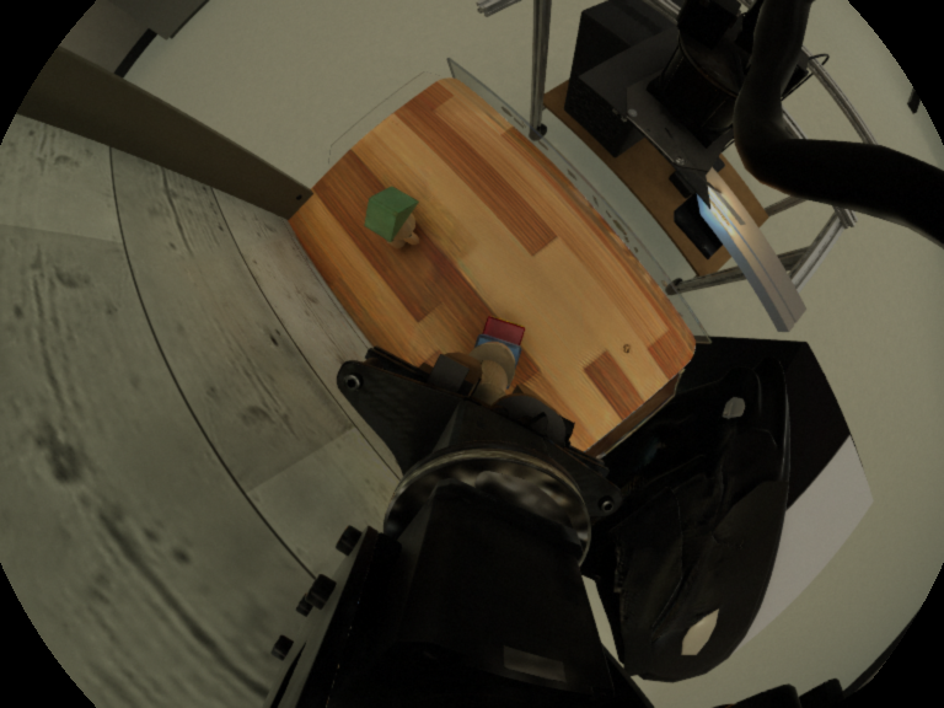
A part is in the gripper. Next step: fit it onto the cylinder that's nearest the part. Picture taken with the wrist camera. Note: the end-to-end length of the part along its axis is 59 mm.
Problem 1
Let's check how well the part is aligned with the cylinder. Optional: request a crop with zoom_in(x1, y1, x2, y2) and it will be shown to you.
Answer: zoom_in(410, 300, 560, 450)
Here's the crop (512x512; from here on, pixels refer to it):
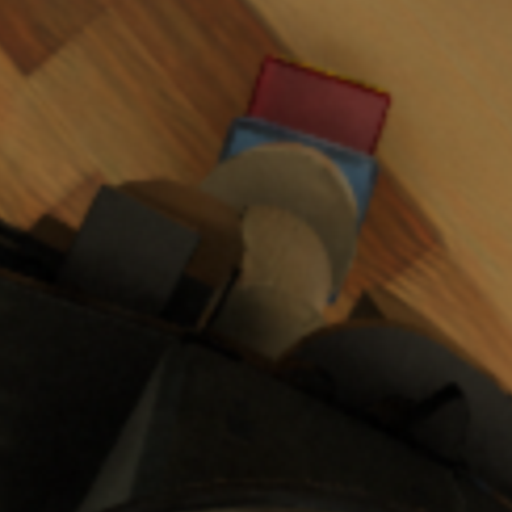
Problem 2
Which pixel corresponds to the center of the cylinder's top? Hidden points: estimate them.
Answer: (270, 234)
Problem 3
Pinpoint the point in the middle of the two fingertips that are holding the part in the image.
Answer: (269, 305)
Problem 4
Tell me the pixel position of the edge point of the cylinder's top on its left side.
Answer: (183, 233)
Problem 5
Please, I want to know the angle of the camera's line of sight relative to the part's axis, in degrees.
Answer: 13
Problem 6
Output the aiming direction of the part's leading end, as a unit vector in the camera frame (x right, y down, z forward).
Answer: [0.04, -0.14, 0.99]
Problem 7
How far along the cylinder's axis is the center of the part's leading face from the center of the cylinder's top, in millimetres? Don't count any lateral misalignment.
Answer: Can't tell exactly when looking along the axis: about 0 to 10 mm. A look from the side would help.
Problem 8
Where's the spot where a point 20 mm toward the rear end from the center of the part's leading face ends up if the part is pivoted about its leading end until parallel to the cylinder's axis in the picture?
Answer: (246, 296)
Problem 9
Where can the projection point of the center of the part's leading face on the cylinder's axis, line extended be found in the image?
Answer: (268, 236)
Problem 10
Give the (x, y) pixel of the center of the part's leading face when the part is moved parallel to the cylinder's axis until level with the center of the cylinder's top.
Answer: (258, 274)
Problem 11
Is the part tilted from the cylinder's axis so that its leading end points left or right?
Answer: left
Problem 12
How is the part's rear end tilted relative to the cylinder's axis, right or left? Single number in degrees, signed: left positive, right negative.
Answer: -5
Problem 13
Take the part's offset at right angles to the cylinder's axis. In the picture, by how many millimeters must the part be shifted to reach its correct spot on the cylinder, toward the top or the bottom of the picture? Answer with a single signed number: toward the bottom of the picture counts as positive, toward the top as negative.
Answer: -7 mm
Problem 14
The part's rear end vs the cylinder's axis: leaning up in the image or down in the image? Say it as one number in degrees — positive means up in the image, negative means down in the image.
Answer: -4
